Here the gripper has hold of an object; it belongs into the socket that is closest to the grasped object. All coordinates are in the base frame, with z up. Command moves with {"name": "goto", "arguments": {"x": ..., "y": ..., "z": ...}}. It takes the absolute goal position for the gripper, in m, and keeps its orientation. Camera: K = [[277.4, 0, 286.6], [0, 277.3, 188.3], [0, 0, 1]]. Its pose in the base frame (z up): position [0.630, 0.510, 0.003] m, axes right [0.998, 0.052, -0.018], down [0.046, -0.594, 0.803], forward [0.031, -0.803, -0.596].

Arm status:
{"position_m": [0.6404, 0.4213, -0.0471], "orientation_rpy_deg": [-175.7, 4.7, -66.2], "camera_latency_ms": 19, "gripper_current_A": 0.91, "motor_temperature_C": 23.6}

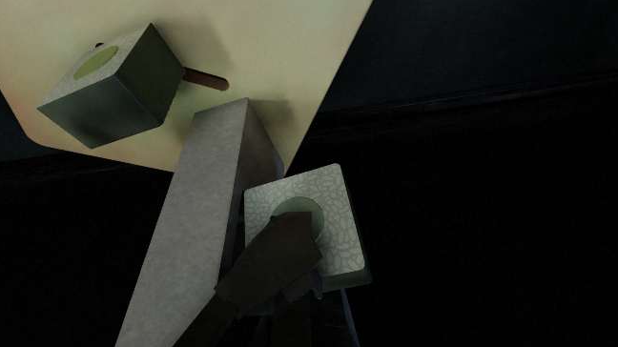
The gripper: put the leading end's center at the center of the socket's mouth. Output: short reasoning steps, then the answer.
Now at [0.6404, 0.4213, -0.0471]
Move by [-0.0031, -0.0020, 0.0000]
x: 0.6404 - 0.0031 = 0.6373
y: 0.4213 - 0.0020 = 0.4193
z: -0.0471 + 0.0000 = -0.0471
=> {"name": "goto", "arguments": {"x": 0.6373, "y": 0.4193, "z": -0.0471}}
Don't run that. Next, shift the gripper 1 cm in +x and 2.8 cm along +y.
{"name": "goto", "arguments": {"x": 0.6504, "y": 0.4493, "z": -0.0471}}
